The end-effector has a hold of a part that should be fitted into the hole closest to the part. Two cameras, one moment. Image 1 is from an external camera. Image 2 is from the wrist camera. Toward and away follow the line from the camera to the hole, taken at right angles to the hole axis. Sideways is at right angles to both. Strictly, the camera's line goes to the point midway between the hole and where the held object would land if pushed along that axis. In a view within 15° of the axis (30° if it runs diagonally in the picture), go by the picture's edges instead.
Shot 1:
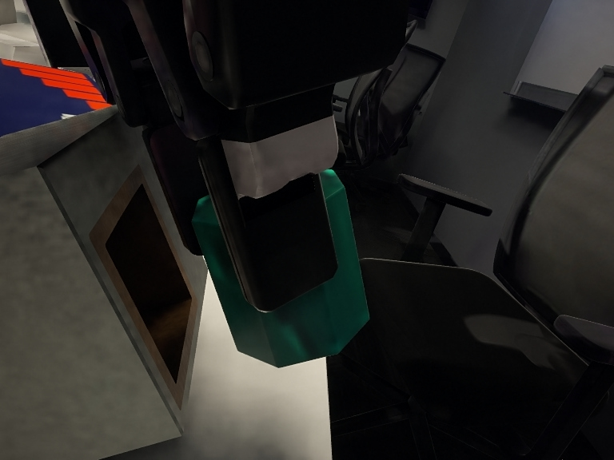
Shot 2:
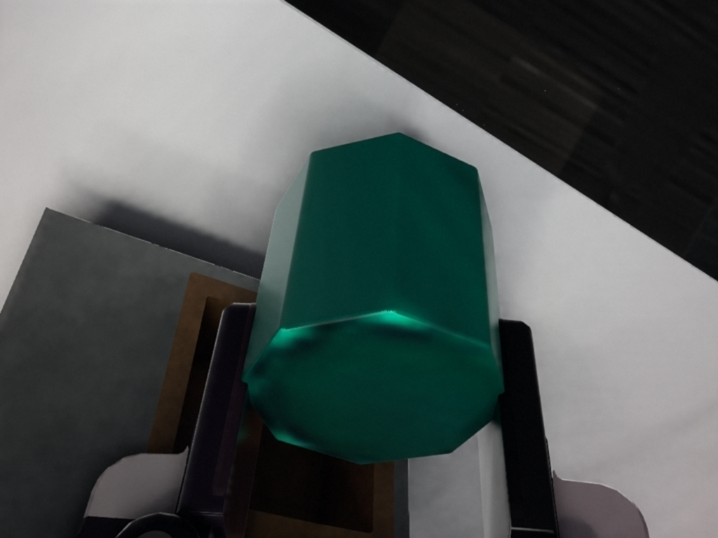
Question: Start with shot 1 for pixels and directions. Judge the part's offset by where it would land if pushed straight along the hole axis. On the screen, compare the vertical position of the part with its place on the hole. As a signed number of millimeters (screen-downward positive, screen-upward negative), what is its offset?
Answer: +4.3 mm
